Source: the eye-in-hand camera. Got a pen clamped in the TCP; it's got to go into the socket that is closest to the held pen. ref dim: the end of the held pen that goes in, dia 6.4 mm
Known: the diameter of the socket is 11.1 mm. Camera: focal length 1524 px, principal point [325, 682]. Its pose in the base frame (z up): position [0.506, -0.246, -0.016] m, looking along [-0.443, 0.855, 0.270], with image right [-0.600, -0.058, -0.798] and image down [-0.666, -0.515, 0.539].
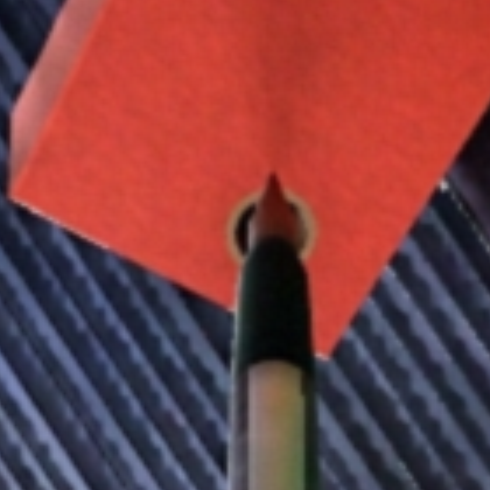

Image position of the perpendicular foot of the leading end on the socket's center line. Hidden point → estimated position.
[272, 236]

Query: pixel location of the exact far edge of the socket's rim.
[282, 266]

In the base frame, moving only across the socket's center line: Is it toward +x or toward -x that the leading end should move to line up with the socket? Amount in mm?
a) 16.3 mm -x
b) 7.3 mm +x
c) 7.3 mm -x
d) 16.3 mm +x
c

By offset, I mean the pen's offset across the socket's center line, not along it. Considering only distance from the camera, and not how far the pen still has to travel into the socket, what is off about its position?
It is too close to the camera

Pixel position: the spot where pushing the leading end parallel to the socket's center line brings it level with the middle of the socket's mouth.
[272, 172]

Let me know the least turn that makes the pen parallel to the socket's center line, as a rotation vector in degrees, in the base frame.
[11, -2, 3]

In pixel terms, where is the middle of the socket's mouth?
[271, 233]

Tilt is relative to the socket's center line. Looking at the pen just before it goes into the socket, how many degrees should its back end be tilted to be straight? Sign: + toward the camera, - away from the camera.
+7°

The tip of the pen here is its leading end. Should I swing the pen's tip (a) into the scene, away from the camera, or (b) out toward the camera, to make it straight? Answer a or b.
a

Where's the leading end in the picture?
[273, 175]

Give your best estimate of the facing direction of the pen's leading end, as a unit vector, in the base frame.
[0.20, 0.96, -0.19]

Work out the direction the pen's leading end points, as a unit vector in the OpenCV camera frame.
[-0.03, -0.73, 0.68]

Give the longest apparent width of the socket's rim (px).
73

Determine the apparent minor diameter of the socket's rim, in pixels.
70

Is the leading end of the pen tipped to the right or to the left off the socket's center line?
Right

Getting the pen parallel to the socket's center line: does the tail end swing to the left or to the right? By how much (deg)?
9° right

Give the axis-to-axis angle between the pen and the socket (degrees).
11
